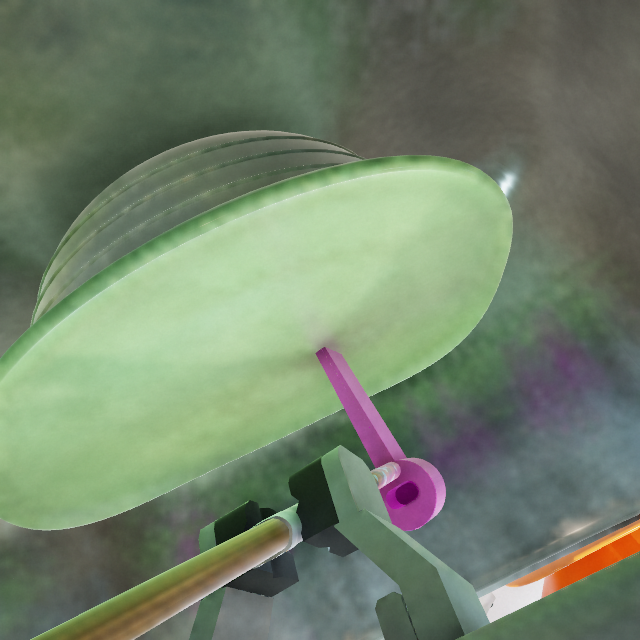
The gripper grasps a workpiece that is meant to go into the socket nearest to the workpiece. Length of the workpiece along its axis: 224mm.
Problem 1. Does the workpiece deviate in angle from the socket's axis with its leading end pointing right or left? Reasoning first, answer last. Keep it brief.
Leading end at (386, 474)
50 mm back along its center line: (353, 492)
If it were straight, that would be at (347, 483)
The difference has a component of 5.4 px right
At about 2.86 px/mm, that's 5.4 / 2.86 = 1.9 mm
Its rear end leans asin(1.9 / 50) = 2° that way, so its leading end points left
=> Left

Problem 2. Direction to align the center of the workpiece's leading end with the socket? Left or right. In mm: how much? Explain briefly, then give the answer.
Leading end at (386, 474), socket at (402, 495)
Gap along the axis ≈ 1.3 mm
Pushed straight in, it lands at (387, 474)
Its miss has a component of 14.6 px left
Scale that way ≈ 2.34 px/mm
Offset = 14.6 / 2.34 = 6.2 mm
=> Right, 6.2 mm

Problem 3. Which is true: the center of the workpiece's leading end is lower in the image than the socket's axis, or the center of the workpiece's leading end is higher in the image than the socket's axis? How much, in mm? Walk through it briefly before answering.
Leading end at (386, 474), socket at (402, 495)
Gap along the axis ≈ 1.3 mm
Pushed straight in, it lands at (387, 474)
Its miss has a component of 20.5 px up in the image
Scale that way ≈ 2.5 px/mm
Offset = 20.5 / 2.5 = 8.2 mm
=> Higher, 8.2 mm

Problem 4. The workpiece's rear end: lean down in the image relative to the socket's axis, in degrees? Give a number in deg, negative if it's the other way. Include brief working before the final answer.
Leading end at (386, 474)
50 mm back along its center line: (353, 492)
If it were straight, that would be at (347, 483)
The difference has a component of 8.8 px down in the image
At about 3.15 px/mm, that's 8.8 / 3.15 = 2.8 mm
Its rear end leans asin(2.8 / 50) = 3° that way, so its leading end points up in the image
=> +3

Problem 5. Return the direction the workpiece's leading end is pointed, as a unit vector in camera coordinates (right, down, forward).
[0.34, 0.15, 0.93]
